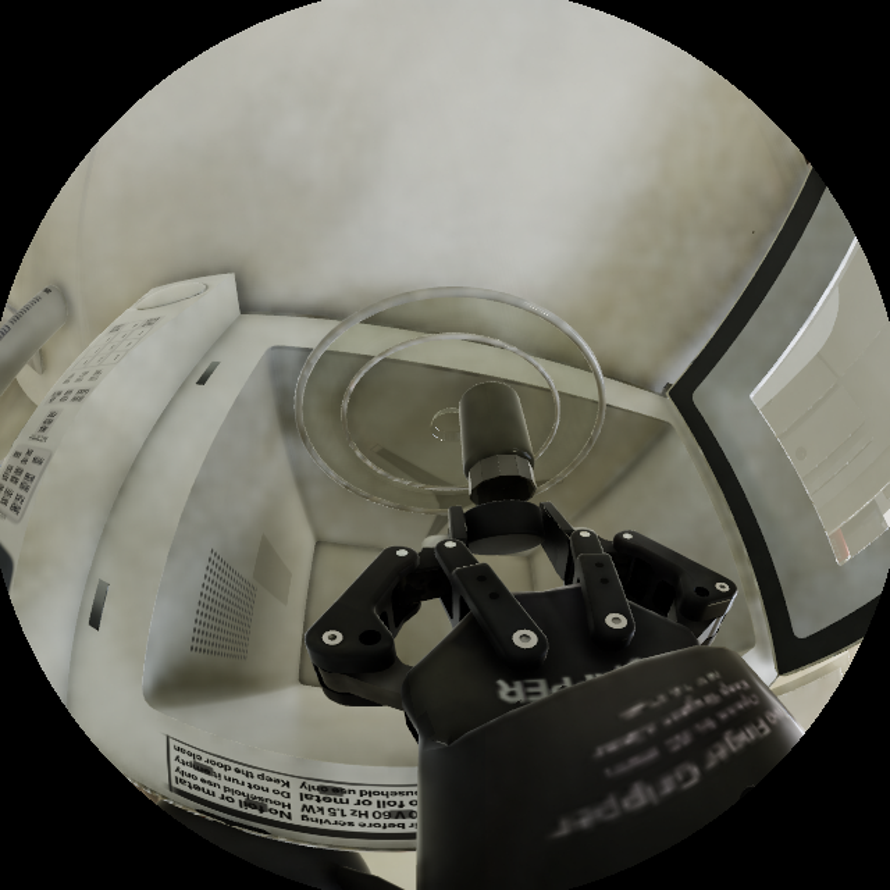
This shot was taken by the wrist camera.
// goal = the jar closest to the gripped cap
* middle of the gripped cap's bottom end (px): (500, 515)
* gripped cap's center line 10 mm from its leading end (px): (502, 533)
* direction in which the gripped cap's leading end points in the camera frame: [-0.02, -0.83, 0.55]
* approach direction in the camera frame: [-0.02, -0.77, 0.64]
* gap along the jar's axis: 12 mm
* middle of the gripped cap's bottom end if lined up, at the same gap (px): (506, 513)
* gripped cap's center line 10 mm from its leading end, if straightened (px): (502, 532)
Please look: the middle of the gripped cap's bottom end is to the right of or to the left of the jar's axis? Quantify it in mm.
left, 3 mm
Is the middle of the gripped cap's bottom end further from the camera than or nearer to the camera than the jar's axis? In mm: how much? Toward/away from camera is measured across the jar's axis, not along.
further, 1 mm
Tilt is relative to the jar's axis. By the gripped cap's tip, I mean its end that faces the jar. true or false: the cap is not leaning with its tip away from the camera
true
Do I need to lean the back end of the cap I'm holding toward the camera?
Yes.
